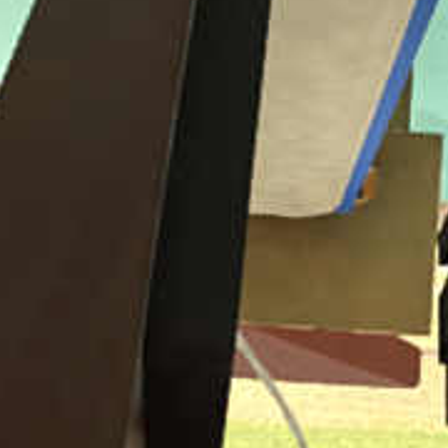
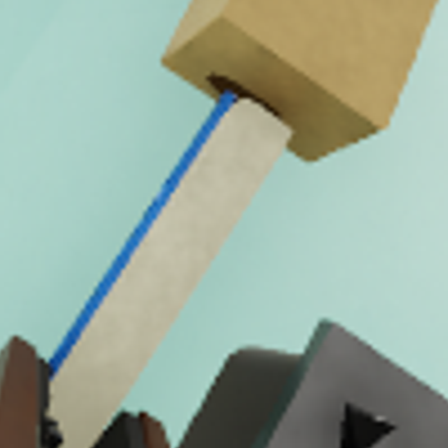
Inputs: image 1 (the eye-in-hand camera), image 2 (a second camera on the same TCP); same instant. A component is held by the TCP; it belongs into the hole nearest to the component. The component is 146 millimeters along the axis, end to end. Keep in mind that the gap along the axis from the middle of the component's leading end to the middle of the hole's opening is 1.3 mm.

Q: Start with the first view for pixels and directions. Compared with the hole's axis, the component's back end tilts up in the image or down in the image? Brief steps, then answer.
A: Leading end at (288, 201)
30 mm back along its center line: (316, 94)
If it were straight, that would be at (292, 201)
The difference has a component of 108.4 px up in the image
At about 12.1 px/mm, that's 108.4 / 12.1 = 9.0 mm
Its back end leans asin(9.0 / 30) = 17° that way, so its leading end points down in the image
Answer: Up
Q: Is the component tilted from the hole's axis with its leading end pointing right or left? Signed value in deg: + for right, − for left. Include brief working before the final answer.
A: Leading end at (288, 201)
30 mm back along its center line: (316, 94)
If it were straight, that would be at (292, 201)
The difference has a component of 23.1 px right
At about 12.21 px/mm, that's 23.1 / 12.21 = 1.9 mm
Its back end leans asin(1.9 / 30) = 4° that way, so its leading end points left
Answer: -4
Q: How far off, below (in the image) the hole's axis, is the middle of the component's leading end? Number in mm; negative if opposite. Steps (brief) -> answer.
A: Leading end at (288, 201), hole at (310, 178)
Gap along the axis ≈ 1.3 mm
Pushed straight in, it lands at (288, 201)
Its miss has a component of 23.4 px down in the image
Scale that way ≈ 9.3 px/mm
Offset = 23.4 / 9.3 = 2.5 mm
Answer: 2.5
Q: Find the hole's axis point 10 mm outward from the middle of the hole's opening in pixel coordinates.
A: (312, 176)
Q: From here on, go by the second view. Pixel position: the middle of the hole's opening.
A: (245, 100)
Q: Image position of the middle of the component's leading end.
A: (261, 109)
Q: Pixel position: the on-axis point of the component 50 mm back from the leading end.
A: (87, 379)
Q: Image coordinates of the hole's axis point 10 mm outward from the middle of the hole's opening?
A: (222, 151)
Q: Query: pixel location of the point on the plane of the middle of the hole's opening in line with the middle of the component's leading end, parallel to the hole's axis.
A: (264, 103)
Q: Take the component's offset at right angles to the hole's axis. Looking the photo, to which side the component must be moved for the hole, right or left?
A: Left
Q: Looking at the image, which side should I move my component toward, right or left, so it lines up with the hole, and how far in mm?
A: Left, 2.9 mm
